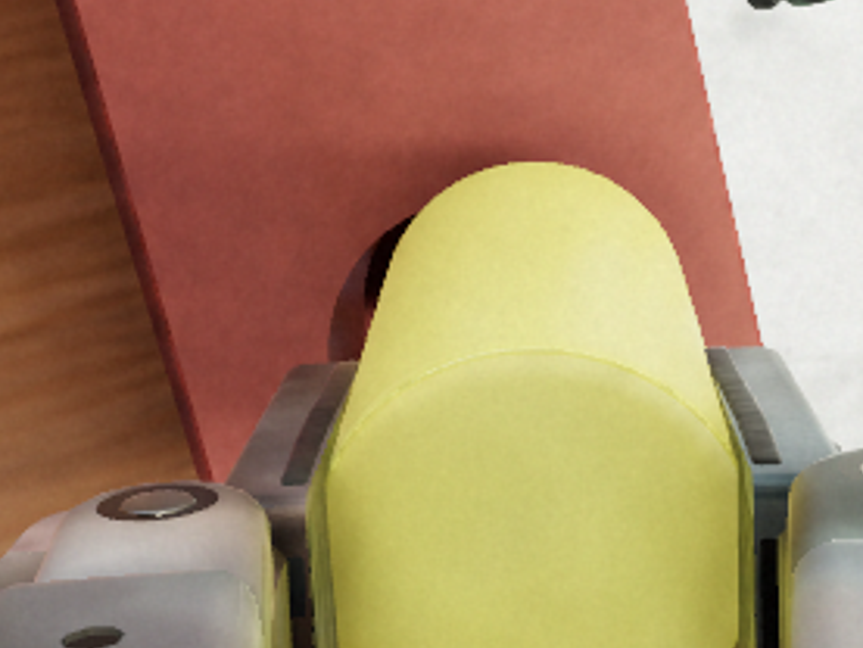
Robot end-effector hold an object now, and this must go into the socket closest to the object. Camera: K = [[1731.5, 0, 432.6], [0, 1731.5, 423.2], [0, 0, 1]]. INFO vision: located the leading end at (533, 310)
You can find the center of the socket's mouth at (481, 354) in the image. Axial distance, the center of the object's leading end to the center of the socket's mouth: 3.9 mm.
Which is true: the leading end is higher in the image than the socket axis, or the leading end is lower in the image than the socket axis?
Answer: higher
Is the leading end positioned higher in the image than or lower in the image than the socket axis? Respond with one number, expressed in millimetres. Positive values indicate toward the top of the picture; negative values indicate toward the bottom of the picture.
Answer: 5.0
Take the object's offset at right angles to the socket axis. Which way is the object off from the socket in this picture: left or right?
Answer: right
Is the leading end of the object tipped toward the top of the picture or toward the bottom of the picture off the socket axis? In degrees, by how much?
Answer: up, 8°
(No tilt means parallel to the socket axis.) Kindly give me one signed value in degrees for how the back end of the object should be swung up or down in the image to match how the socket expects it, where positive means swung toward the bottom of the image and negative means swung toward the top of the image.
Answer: -8°
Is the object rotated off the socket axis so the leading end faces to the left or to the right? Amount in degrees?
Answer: 0°
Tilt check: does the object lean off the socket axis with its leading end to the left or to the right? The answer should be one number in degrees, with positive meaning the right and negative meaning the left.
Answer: 0
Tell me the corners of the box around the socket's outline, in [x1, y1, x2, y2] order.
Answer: [327, 199, 636, 503]
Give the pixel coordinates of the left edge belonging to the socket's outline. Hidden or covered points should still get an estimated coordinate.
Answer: (327, 352)
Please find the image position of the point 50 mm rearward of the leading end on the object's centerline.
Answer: (533, 508)
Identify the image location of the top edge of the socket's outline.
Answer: (482, 199)
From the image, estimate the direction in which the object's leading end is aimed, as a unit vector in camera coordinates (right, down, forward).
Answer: [0.06, -0.34, 0.94]
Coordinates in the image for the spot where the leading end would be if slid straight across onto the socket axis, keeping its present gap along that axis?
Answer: (479, 360)
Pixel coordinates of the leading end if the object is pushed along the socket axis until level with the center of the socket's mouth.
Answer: (534, 305)
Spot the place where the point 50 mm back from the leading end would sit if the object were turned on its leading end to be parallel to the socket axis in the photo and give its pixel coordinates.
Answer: (529, 415)
